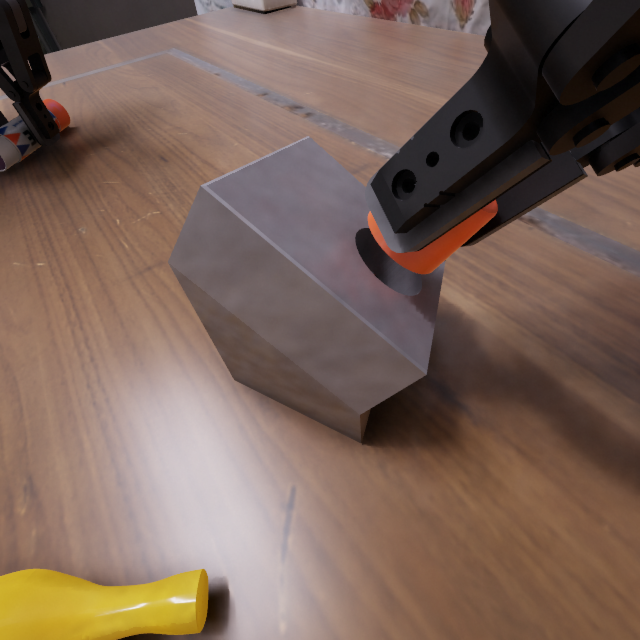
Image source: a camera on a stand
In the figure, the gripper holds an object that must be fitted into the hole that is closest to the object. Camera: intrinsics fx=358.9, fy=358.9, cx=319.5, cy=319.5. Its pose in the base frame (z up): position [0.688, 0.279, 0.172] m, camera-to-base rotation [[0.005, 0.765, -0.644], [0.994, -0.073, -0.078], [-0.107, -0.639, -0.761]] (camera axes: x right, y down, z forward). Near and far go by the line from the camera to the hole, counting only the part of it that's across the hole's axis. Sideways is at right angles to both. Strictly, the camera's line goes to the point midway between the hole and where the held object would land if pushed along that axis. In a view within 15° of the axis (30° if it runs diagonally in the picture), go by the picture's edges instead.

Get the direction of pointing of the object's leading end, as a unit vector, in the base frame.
[-0.04, -0.60, -0.80]
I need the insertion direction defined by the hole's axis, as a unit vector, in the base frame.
[0.00, -0.63, -0.77]
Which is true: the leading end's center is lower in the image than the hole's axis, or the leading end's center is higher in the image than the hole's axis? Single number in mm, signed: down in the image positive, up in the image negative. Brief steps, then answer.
Leading end at (402, 240), hole at (389, 260)
Gap along the axis ≈ 7.9 mm
Pushed straight in, it lands at (385, 256)
Its miss has a component of 5.8 px up in the image
Scale that way ≈ 3.05 px/mm
Offset = 5.8 / 3.05 = 1.9 mm
So: -1.9
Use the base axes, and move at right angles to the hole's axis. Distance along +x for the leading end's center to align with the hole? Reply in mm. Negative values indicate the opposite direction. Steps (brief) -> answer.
Move down in the image ≈ 1.9 mm, along [0.56, 0.64, -0.53]
Move farther from the camera ≈ 0.1 mm, along [-0.83, 0.43, -0.35]
x: 1.9 × 0.56 + 0.1 × -0.83 = 1.0 mm
So: 1.0
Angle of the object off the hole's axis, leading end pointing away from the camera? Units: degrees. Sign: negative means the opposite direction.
3
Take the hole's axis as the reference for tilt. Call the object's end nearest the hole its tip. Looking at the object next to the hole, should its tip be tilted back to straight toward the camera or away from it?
Its tip should be tilted back toward the camera.
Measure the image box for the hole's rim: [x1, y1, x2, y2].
[355, 227, 421, 295]
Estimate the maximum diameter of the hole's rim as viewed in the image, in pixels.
87 px
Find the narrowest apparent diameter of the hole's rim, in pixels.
39 px
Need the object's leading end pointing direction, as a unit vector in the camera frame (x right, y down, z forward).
[-0.51, 0.53, 0.68]
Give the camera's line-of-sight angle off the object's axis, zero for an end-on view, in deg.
65 degrees
